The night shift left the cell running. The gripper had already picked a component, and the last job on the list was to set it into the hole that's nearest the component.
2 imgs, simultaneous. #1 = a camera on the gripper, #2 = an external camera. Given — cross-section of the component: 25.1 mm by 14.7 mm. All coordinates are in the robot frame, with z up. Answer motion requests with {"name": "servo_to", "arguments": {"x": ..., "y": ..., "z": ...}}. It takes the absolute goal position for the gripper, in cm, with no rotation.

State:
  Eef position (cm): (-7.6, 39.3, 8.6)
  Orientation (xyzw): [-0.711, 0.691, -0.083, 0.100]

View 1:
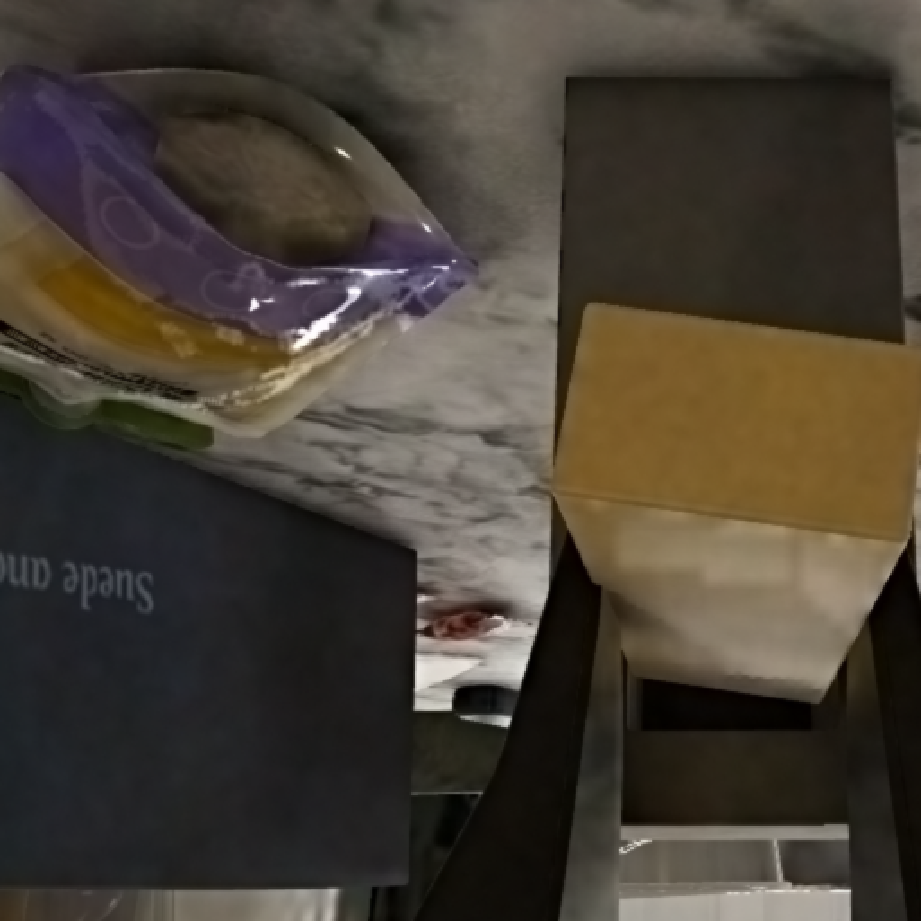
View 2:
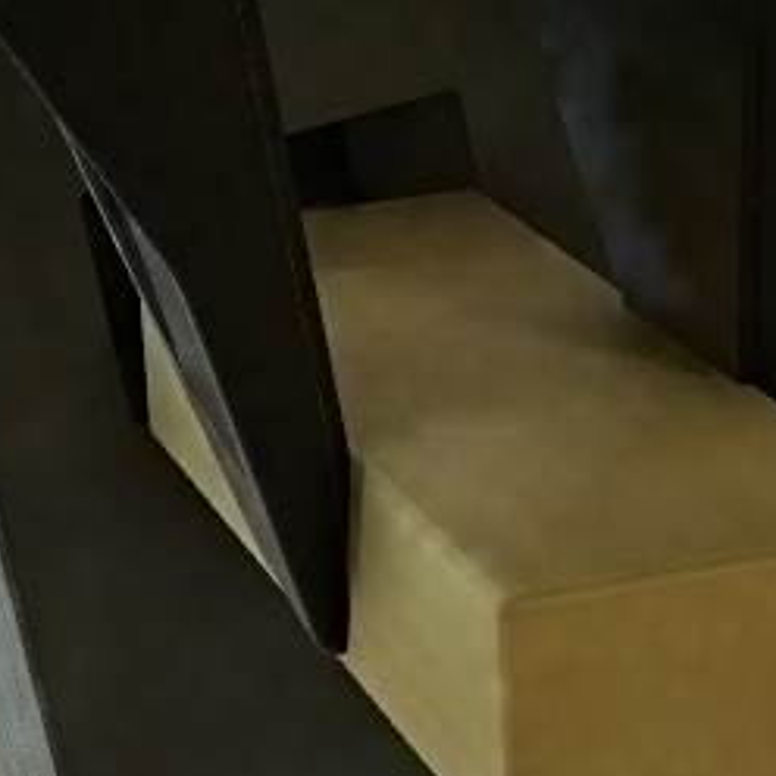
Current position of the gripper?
(-7.6, 39.3, 8.6)
